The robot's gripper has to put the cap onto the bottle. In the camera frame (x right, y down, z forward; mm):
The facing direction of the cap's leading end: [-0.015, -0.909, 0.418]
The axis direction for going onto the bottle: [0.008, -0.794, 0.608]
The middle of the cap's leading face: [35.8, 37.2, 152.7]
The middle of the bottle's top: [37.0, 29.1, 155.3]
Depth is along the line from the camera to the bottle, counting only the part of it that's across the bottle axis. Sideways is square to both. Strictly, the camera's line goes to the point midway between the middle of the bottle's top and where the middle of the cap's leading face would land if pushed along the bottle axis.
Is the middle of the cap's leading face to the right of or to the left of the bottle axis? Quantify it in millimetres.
left, 1.8 mm
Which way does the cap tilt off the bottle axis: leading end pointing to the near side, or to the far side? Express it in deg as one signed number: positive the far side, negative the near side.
-13
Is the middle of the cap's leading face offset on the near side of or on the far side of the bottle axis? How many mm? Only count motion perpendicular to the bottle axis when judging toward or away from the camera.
far side, 2.5 mm
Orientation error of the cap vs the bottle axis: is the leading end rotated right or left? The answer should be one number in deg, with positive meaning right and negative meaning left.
2
